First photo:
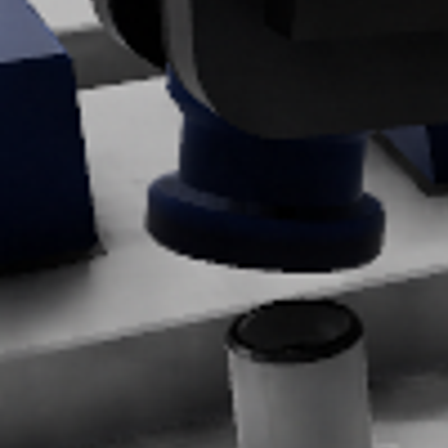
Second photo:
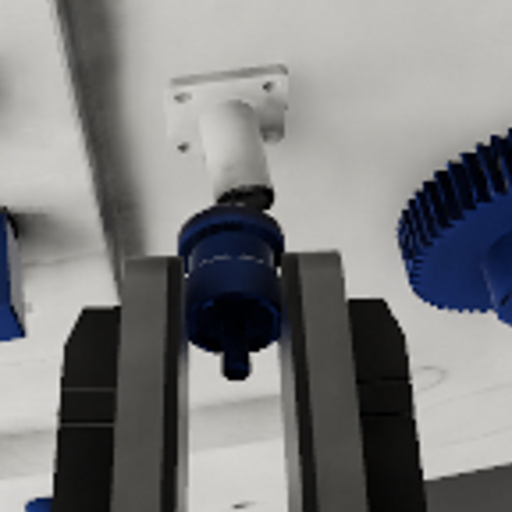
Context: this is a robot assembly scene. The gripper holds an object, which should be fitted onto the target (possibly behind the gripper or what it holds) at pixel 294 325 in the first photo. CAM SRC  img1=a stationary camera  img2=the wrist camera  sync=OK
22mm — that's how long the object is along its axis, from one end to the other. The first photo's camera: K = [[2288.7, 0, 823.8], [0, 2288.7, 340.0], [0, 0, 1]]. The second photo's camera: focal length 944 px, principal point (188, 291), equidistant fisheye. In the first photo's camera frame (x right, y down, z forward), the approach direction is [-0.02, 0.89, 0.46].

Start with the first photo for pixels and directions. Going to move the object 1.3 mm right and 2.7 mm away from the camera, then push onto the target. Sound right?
Not yet. That move goes the wrong way. Tilt the object's tail end 11 deg left and 11 deg towards the camera, pivoting on its leading end. Shift the object 1.3 mm right and 2.7 mm towards the camera. Then push it straight on.
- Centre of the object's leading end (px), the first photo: (264, 244)
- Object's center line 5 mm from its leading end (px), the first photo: (272, 166)
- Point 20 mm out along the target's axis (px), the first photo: (263, 19)
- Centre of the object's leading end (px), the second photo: (230, 238)
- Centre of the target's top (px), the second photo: (245, 205)
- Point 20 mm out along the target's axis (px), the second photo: (273, 339)
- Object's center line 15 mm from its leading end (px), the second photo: (234, 328)
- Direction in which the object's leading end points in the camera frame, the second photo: [-0.01, -0.78, 0.62]
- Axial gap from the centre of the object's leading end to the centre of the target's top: 4.5 mm
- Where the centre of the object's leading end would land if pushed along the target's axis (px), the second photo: (224, 210)
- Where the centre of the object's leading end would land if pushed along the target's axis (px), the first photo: (271, 308)
